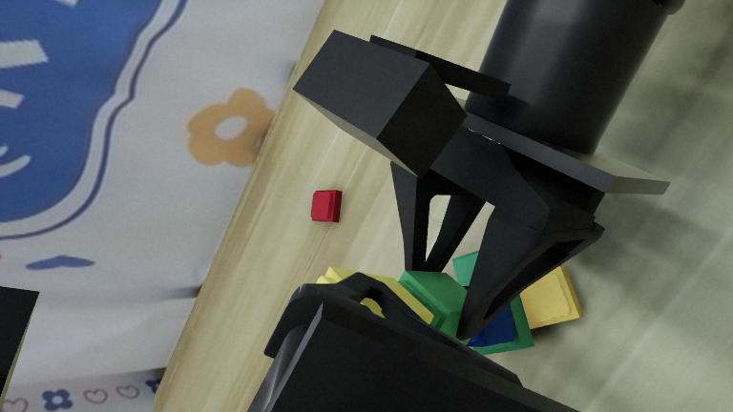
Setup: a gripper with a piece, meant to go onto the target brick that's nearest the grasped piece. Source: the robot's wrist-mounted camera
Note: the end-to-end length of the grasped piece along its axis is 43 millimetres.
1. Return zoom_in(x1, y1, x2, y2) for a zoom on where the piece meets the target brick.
zoom_in(310, 220, 490, 400)
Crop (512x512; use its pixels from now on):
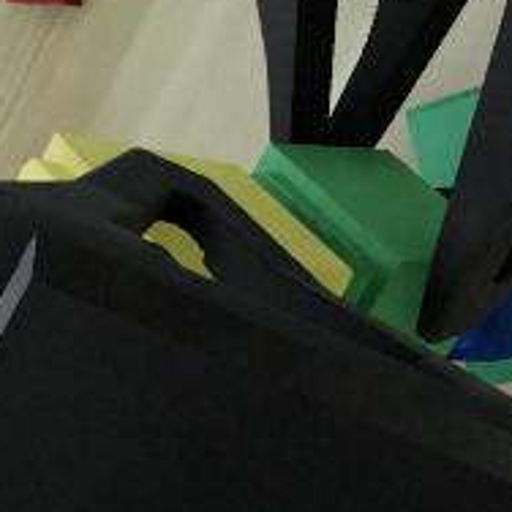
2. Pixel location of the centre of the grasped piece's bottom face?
(252, 299)
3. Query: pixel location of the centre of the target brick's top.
(267, 277)
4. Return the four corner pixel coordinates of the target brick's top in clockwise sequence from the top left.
(254, 161), (363, 265), (281, 399), (182, 287)
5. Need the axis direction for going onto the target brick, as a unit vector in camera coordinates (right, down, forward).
[0.68, 0.15, 0.72]
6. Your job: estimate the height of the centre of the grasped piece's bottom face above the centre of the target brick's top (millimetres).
3.5 mm
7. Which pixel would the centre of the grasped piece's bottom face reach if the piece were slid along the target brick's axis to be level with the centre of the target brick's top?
(266, 298)
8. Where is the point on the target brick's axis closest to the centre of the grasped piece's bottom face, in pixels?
(254, 278)
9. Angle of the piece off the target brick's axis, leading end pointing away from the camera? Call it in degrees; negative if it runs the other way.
-7
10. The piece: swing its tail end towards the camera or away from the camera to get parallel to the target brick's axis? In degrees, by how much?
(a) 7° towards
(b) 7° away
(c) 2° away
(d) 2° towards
a
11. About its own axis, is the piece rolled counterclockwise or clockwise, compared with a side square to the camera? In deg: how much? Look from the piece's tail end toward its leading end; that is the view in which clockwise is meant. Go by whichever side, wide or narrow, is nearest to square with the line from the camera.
clockwise, 31°
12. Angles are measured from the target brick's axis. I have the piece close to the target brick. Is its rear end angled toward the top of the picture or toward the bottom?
Top
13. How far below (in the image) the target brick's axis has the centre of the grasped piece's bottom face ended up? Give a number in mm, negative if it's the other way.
3.4
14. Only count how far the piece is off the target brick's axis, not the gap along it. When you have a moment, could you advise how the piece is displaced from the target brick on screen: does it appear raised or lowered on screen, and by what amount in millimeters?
Lowered, 3.4 mm
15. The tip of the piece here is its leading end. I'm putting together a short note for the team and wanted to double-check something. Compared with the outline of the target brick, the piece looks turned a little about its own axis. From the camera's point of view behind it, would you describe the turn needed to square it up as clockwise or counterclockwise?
Clockwise
